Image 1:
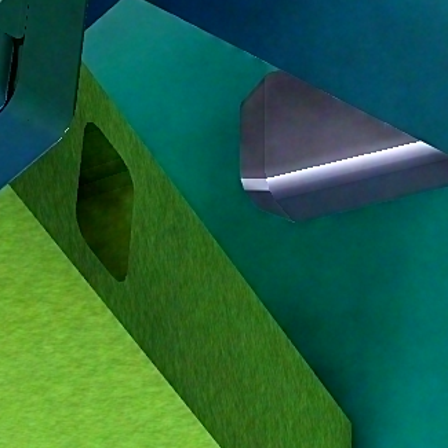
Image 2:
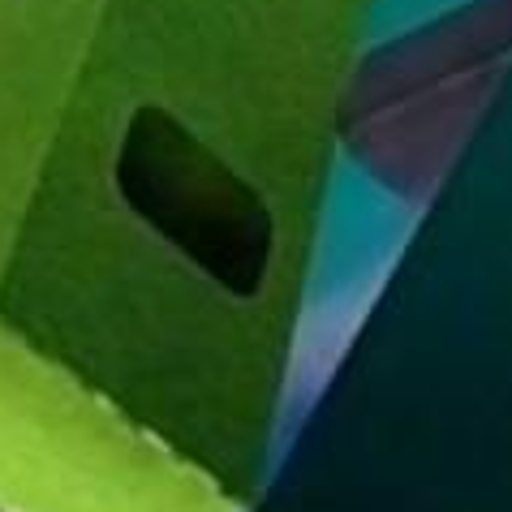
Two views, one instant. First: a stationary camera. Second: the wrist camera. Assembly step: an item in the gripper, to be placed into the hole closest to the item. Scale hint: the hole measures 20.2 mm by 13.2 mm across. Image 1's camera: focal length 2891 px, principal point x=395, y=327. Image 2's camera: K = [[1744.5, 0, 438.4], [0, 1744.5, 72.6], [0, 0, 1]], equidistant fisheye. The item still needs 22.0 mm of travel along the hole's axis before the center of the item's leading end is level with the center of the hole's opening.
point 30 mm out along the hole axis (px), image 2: x=439, y=79
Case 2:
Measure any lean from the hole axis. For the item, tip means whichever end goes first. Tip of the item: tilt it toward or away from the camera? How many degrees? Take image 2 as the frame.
Away, 3°
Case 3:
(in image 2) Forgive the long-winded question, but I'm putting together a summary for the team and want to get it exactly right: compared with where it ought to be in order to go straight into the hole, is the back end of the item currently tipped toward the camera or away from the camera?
Away
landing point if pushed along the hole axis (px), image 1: x=94, y=205
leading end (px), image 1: x=253, y=155
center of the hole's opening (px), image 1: x=105, y=201
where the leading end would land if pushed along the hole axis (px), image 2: x=211, y=235
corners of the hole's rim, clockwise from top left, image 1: x=86, y=110, x=135, y=176, x=125, y=293, x=73, y=227
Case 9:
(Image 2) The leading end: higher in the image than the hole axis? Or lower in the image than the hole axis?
lower
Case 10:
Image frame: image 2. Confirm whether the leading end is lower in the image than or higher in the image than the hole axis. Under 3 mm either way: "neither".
lower
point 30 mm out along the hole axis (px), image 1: x=321, y=132
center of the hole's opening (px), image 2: x=197, y=200
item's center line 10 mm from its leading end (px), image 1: x=328, y=136
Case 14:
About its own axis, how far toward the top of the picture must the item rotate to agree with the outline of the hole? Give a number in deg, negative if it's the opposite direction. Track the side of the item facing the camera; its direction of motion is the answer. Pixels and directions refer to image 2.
10
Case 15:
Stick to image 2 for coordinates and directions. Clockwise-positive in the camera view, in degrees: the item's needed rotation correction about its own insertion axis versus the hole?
10°
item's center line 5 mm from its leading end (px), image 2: x=430, y=130
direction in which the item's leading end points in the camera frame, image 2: [-0.81, 0.39, 0.44]
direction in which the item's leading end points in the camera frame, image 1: [-0.93, 0.21, 0.32]
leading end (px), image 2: x=385, y=151
